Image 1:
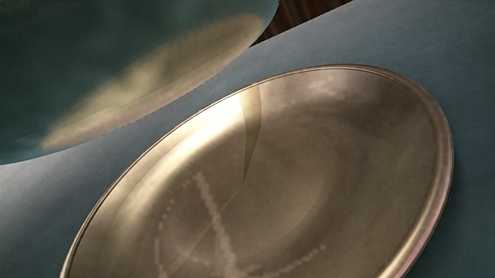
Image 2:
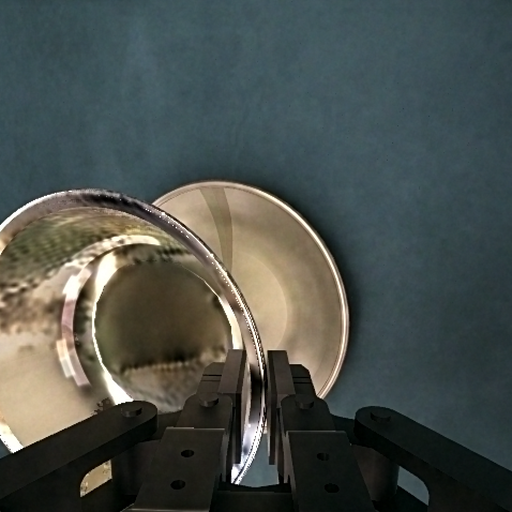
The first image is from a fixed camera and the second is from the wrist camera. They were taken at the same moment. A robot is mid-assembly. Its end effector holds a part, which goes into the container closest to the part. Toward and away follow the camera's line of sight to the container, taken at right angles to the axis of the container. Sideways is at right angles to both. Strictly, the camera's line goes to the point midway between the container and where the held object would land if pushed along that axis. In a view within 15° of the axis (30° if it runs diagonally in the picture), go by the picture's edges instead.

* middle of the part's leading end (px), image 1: (143,84)
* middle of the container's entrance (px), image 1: (226,158)
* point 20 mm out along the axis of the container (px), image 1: (197,115)
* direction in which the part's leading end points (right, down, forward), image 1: [0.37, 0.81, 0.46]
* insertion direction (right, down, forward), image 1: [0.44, 0.77, 0.46]
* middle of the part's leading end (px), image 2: (161,338)
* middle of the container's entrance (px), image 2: (218,315)
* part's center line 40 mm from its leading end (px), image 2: (105,367)
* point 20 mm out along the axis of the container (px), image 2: (198,326)
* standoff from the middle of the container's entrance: 36.9 mm
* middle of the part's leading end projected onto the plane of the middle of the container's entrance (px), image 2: (202,317)
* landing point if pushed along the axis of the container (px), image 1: (203,168)
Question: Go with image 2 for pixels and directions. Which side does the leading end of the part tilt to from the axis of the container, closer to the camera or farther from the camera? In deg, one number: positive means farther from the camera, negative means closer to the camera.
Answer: 5
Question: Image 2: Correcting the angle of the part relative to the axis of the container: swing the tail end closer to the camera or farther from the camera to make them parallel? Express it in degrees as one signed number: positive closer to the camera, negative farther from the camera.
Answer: -5
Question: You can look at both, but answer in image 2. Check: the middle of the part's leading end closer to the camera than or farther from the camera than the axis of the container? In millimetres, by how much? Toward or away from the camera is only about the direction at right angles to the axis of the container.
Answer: farther, 9.1 mm
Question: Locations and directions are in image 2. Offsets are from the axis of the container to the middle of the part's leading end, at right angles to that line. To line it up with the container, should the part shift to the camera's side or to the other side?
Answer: the camera's side
